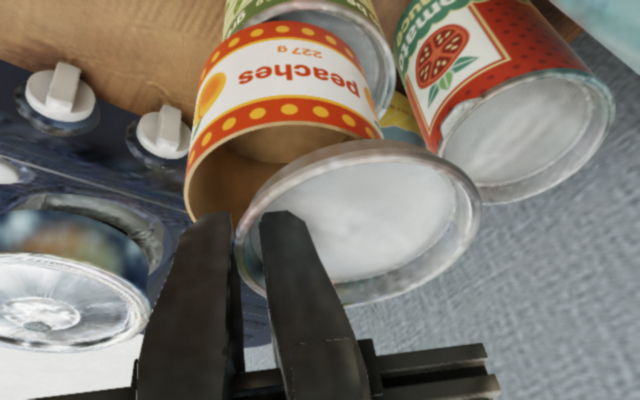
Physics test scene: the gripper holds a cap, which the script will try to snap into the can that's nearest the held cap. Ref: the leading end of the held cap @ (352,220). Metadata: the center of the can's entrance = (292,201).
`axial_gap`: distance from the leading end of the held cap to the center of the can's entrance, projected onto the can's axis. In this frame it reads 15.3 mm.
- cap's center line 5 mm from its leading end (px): (356,234)
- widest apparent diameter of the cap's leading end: 218 px
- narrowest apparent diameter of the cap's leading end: 134 px
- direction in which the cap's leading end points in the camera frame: [-0.16, -0.74, 0.66]
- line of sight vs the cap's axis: 53°
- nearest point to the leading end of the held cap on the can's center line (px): (295,241)
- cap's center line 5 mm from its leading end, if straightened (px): (355,235)
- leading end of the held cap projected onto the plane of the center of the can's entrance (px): (345,181)
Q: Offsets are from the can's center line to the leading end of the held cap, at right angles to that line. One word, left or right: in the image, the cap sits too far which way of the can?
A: right
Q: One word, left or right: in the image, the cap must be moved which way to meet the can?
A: left
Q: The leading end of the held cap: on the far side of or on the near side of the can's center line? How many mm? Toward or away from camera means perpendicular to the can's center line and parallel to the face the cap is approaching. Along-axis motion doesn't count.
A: 6 mm to the near side
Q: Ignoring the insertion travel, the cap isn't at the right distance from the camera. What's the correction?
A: Move it farther from the camera.
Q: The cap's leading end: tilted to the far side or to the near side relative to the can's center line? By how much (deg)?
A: 1° to the far side
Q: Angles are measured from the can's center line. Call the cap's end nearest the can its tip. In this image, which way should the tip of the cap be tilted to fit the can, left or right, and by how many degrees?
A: Right, 4 degrees
